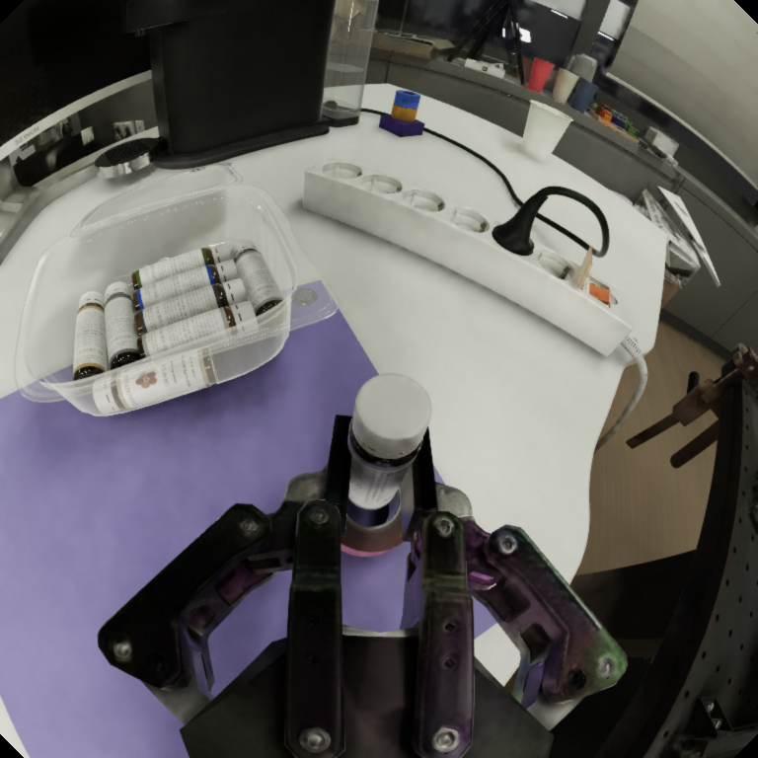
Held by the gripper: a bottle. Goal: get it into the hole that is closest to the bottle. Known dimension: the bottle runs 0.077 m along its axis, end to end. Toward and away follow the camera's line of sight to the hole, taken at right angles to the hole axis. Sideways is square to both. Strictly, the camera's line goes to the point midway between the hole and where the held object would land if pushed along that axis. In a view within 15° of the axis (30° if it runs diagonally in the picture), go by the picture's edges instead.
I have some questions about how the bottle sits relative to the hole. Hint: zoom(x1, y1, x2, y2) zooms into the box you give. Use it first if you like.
zoom(280, 370, 470, 560)
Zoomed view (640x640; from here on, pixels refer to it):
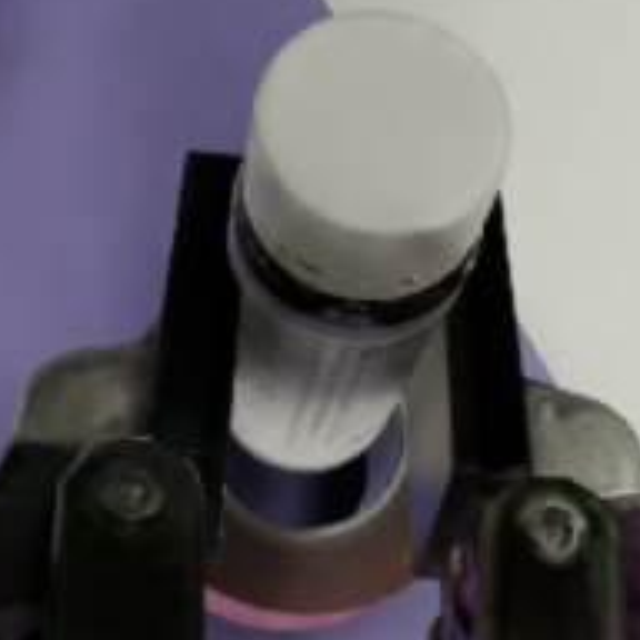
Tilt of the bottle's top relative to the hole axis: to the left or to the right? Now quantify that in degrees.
4° left
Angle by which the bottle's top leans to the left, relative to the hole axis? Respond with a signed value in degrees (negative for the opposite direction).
4
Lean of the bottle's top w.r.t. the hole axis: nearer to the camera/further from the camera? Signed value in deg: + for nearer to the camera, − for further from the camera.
0
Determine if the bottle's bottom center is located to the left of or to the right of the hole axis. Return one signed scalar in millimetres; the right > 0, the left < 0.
-3.4
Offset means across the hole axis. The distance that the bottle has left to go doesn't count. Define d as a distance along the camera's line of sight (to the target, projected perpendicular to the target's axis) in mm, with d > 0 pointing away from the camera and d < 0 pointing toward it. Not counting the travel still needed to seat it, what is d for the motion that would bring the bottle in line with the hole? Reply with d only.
-3.7
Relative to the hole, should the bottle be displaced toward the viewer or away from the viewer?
Toward the viewer
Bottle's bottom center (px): (302, 394)
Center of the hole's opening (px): (307, 433)
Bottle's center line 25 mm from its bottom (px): (320, 333)
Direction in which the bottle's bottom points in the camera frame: [-0.11, 0.56, 0.82]
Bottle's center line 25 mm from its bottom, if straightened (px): (332, 340)
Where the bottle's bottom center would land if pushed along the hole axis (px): (299, 398)
